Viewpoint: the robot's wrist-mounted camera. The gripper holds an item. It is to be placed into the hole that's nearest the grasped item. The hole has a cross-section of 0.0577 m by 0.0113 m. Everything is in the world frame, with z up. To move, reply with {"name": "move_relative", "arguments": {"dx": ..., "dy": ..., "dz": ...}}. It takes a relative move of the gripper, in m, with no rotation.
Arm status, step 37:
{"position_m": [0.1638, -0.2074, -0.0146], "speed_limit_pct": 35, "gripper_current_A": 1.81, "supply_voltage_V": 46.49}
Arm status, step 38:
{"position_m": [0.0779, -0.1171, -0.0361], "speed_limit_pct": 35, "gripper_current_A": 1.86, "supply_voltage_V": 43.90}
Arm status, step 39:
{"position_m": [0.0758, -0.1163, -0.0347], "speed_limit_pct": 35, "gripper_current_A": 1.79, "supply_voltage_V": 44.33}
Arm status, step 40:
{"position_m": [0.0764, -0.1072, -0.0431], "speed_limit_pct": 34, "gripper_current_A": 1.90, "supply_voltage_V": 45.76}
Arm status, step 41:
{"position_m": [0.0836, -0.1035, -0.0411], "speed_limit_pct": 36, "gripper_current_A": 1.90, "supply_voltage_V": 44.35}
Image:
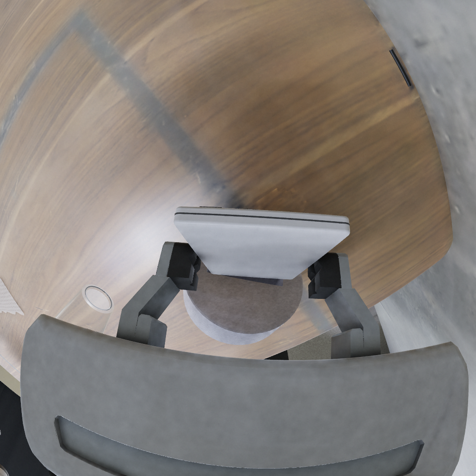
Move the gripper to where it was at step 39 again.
{"name": "move_relative", "arguments": {"dx": -0.0078, "dy": -0.0128, "dz": 0.0064}}
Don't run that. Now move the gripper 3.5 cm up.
{"name": "move_relative", "arguments": {"dx": 0.0000, "dy": 0.0000, "dz": 0.0350}}
